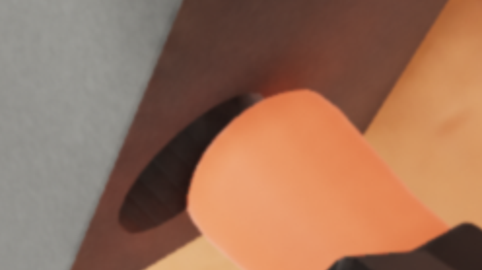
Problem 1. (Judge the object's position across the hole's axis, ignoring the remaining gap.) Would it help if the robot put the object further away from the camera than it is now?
No
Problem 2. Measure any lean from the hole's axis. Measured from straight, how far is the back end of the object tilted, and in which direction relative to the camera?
8.9°, toward the camera
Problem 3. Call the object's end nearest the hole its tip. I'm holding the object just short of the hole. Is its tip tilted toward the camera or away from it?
Away from the camera.
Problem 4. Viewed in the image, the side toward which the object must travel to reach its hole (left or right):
Left
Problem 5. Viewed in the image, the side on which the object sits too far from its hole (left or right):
Right
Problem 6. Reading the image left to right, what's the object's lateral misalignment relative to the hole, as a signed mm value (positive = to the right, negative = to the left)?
+9 mm
